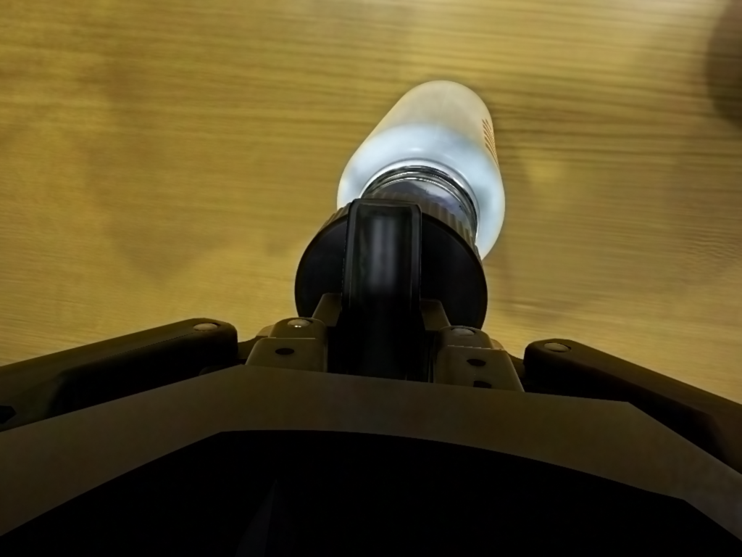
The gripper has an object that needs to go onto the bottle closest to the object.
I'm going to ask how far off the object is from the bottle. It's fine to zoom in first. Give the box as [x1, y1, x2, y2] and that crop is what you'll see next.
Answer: [220, 110, 600, 490]
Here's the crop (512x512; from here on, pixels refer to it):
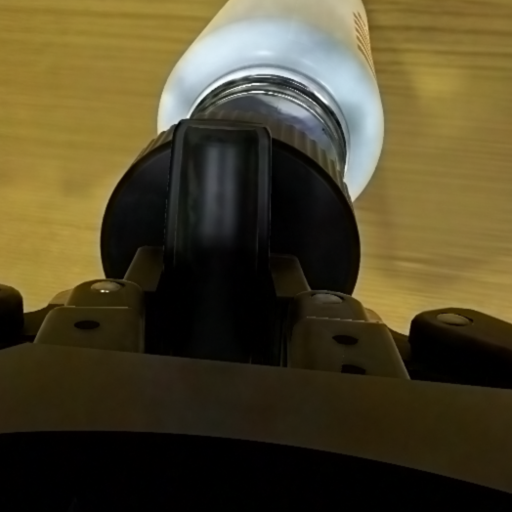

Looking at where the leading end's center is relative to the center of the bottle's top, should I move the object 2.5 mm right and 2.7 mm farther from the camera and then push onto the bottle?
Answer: No. Tilt the object's back end 2° left and 5° farther from the camera, pivoting on its leading end. Then make that move, and guide it straight on.

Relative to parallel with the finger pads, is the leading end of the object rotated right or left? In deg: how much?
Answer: Right, 4°
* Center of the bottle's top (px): (258, 170)
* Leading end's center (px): (233, 225)
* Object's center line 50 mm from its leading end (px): (217, 310)
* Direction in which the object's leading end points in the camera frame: [0.11, -0.38, 0.92]
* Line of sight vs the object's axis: 23°
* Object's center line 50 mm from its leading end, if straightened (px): (203, 324)
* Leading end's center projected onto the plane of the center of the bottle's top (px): (253, 161)
